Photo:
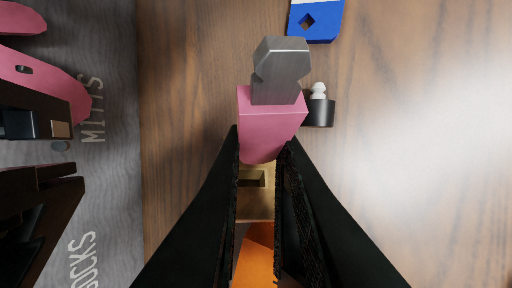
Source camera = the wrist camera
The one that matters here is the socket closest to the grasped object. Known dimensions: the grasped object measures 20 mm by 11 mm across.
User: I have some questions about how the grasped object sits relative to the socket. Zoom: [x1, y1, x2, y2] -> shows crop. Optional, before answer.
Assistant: [140, 0, 390, 250]
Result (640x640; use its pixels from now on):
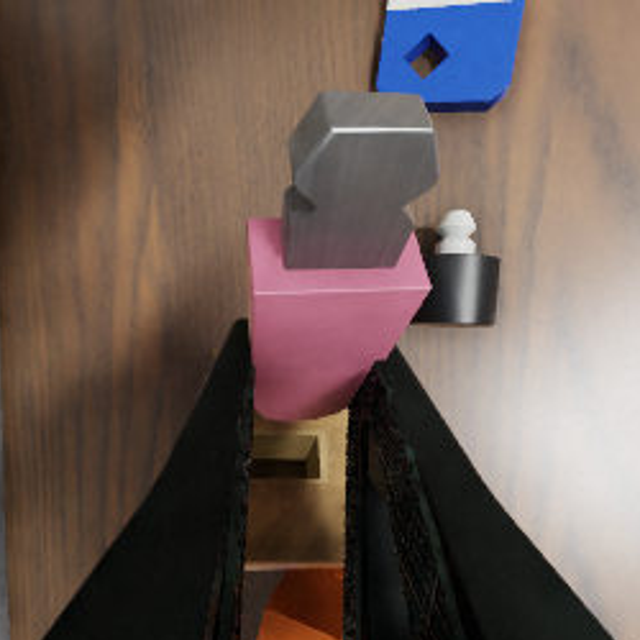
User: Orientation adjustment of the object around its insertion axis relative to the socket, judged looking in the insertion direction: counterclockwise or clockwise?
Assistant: clockwise
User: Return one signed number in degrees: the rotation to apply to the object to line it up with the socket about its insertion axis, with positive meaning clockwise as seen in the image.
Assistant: 5.3
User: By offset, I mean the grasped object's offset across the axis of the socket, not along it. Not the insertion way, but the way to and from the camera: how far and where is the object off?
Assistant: 3.6 mm too far from the camera
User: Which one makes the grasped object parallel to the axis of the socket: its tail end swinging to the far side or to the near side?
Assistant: Far side
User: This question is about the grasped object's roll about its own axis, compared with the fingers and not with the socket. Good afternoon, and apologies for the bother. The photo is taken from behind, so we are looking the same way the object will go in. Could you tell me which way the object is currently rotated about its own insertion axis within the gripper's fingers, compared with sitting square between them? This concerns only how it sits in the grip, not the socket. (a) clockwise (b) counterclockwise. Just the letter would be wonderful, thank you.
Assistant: b
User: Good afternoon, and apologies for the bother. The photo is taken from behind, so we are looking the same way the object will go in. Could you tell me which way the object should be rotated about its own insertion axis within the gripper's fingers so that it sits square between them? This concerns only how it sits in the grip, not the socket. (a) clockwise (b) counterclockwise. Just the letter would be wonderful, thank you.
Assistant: a
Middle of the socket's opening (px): (281, 456)
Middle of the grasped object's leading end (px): (298, 396)
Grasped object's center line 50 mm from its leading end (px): (351, 201)
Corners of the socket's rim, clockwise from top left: (242, 434), (318, 435), (320, 478), (241, 478)
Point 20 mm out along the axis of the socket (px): (289, 430)
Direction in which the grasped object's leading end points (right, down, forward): [-0.10, 0.44, 0.89]
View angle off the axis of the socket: 17.3 deg
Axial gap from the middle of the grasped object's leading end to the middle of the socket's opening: 31.0 mm
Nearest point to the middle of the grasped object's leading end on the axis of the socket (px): (294, 411)
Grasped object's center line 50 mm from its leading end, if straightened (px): (360, 187)
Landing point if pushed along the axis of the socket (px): (284, 443)
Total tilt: 2.8 deg
